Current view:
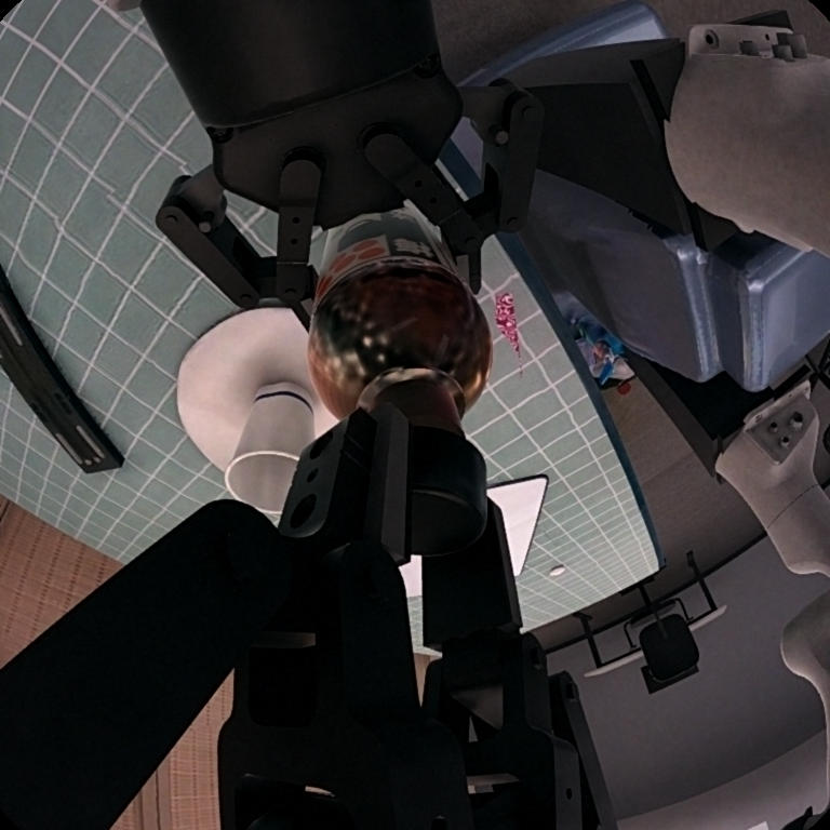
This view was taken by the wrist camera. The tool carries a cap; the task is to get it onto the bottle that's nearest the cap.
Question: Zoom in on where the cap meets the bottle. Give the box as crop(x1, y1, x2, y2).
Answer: crop(330, 380, 540, 590)
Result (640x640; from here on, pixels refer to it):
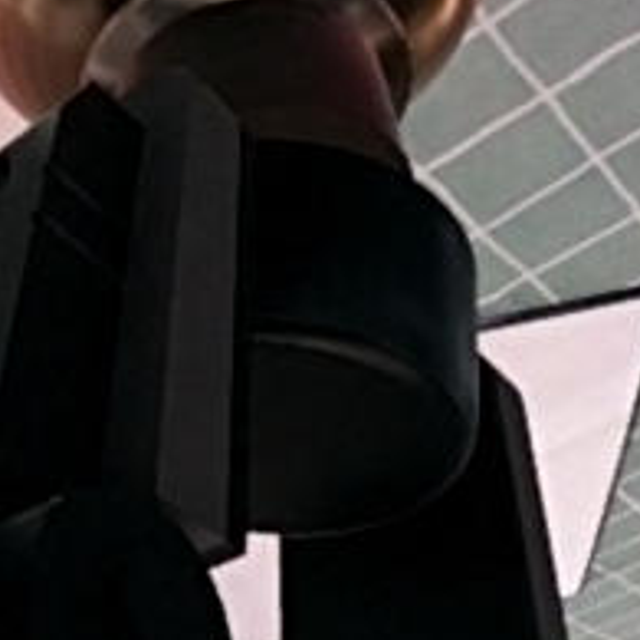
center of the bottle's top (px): [271, 216]
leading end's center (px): [286, 274]
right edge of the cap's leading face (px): [477, 269]
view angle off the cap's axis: 50°
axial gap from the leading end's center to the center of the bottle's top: 6.3 mm
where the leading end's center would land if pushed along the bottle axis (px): [275, 217]
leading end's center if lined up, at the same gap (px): [282, 273]
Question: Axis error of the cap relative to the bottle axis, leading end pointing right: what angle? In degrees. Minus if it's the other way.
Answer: 13
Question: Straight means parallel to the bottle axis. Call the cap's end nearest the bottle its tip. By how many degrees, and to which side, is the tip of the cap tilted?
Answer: 13° to the right
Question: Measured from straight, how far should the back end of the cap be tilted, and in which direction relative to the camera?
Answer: 3°, away from the camera
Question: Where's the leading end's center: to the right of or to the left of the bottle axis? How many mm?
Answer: 0.3 mm right
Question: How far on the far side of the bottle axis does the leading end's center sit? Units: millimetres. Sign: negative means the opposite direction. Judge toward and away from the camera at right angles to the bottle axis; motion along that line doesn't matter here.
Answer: 0.2
